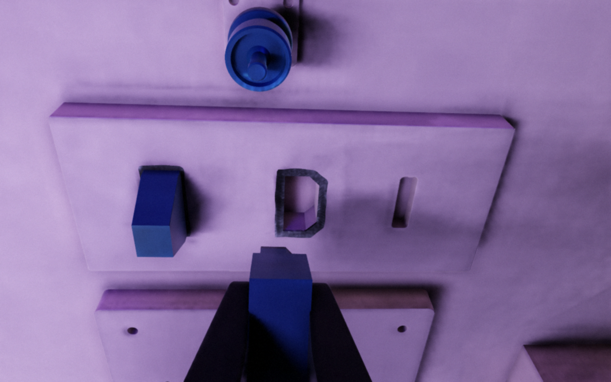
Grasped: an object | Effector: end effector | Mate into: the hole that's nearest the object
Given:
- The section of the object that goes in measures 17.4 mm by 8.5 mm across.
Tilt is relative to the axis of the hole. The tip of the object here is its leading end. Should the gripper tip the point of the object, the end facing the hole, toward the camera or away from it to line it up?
Toward the camera
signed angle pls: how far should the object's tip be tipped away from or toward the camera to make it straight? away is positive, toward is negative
-23°
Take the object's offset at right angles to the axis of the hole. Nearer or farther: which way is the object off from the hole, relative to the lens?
Farther
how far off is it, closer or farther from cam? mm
farther, 5.4 mm
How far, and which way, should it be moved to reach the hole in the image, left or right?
6.8 mm right
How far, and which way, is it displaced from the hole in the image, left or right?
6.8 mm left
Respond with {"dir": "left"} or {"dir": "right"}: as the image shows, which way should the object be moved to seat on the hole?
{"dir": "right"}
